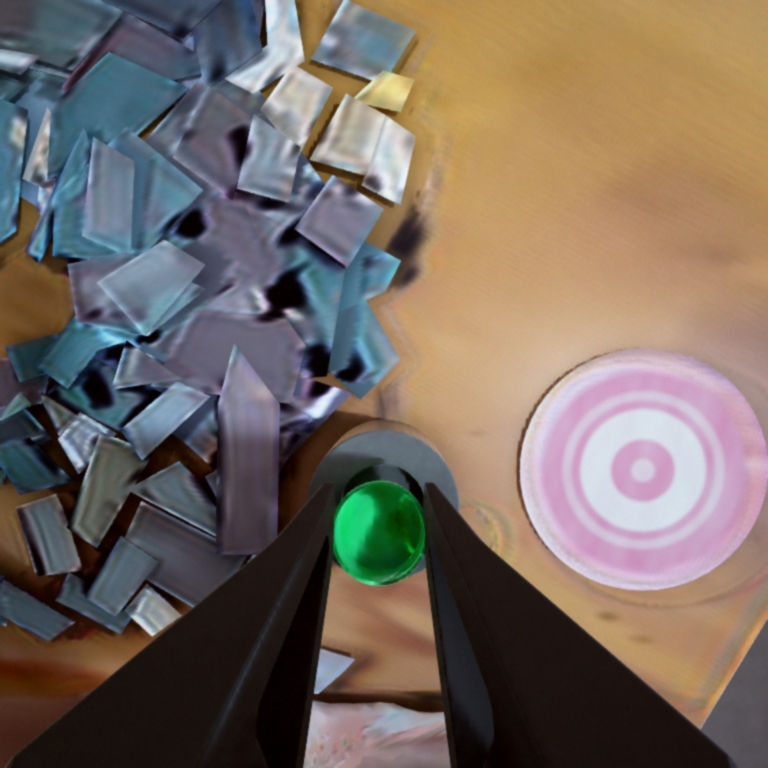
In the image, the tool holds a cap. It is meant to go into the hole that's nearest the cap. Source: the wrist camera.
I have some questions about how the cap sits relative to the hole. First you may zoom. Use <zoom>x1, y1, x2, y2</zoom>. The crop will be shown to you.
<zoom>280, 450, 470, 640</zoom>
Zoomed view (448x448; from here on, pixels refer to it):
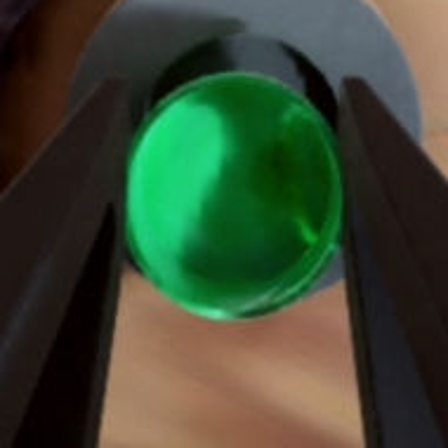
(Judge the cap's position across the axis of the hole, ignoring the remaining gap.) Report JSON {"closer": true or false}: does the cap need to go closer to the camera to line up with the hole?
{"closer": true}
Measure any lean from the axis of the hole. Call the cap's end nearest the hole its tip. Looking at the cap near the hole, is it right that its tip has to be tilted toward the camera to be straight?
Yes
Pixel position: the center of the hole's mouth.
(242, 133)
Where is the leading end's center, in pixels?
(236, 178)
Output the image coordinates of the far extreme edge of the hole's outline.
(234, 231)
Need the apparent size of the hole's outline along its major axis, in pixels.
201 px
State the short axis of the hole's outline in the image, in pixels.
196 px
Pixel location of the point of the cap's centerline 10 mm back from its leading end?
(234, 191)
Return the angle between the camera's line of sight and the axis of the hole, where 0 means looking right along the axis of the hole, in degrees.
21.4 degrees
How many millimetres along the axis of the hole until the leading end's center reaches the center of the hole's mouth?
10.7 mm
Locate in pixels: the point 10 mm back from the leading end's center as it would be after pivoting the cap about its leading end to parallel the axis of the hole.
(234, 212)
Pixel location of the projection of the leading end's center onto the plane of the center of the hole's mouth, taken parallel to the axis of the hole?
(239, 148)
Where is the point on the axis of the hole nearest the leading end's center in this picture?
(240, 162)
